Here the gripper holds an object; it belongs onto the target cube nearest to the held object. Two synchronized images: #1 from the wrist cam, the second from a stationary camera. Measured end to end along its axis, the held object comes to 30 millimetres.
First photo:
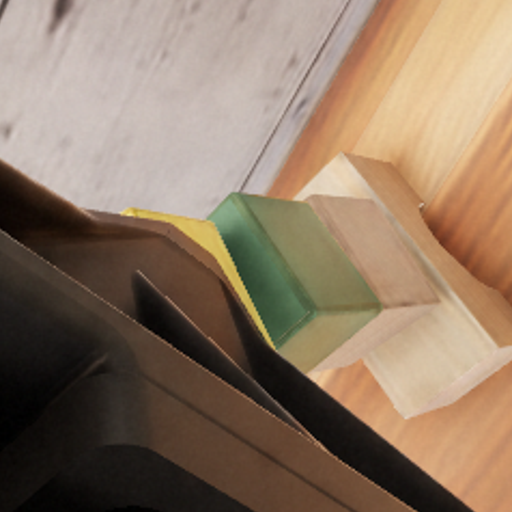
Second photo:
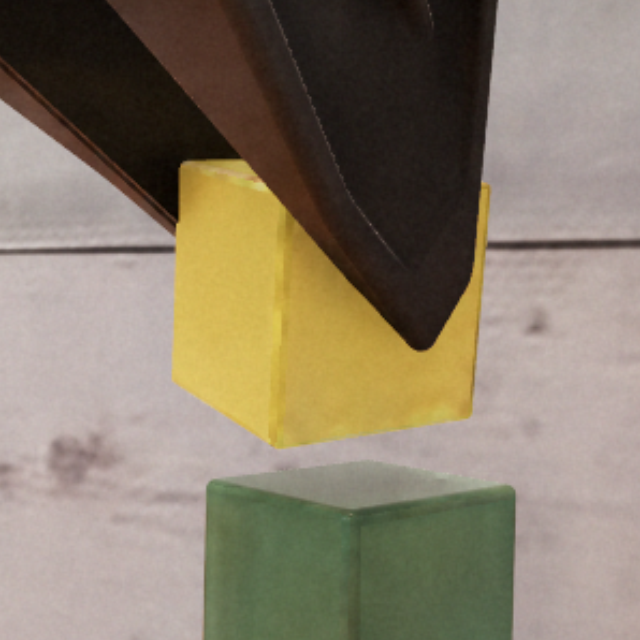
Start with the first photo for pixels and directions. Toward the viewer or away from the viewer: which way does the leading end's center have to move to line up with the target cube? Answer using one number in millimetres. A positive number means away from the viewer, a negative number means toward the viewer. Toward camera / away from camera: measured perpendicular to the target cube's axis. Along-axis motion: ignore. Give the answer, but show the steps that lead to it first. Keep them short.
The first photo: leading end at [184, 325], target cube at [223, 294]
The second photo: leading end at [318, 401], target cube at [361, 481]
Let g be the gap along the axis, d the offset away from the first photo's camera, and s the offset downward in the first photo
s ≈ 5.3 mm
In the first photo it looks 7.5 mm out along the axis: 0.59 g + 0.81 d - 0.02 s = 7.5
In the second photo it looks 10.0 mm out along the axis: 0.99 g + 0.17 d - 0.03 s = 10.0
Solving: g = 9.9 mm, d = 2.2 mm
Answer: -2.2
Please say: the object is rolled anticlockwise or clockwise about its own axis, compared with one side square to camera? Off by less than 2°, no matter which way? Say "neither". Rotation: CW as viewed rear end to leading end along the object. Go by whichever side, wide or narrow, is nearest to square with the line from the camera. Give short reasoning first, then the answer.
Across its leading end, its midline runs from [152, 255] to [218, 400]
Square to the camera, that would run from [177, 246] to [191, 407]
So it's rolled about 22° anticlockwise
Answer: Anticlockwise
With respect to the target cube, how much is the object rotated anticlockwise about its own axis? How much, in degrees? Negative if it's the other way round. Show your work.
Across its leading end, its midline runs from [152, 255] to [218, 400]
Matched to the target cube, that would run from [143, 262] to [228, 393]
So it's rolled about 9° clockwise
Answer: -9
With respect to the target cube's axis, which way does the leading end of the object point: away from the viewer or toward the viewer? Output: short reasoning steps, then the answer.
If it were straight, the object would be seen about 39° from end-on
It's seen about 27° from end-on
Its rear end leans 39 - 27 = 12° toward the viewer, so its leading end points away from the viewer
Answer: Away
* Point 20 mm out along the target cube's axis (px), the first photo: [156, 296]
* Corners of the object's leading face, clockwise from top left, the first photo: [96, 290], [212, 218], [284, 365], [156, 432]
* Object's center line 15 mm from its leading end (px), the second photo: [324, 287]
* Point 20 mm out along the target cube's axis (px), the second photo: [363, 324]
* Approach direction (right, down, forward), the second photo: [-0.02, 1.00, 0.00]
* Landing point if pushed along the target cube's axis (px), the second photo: [317, 478]
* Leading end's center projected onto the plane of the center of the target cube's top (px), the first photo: [216, 322]
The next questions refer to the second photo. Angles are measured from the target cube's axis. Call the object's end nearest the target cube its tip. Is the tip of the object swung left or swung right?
It's swung left.
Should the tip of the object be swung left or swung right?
It should be swung right.
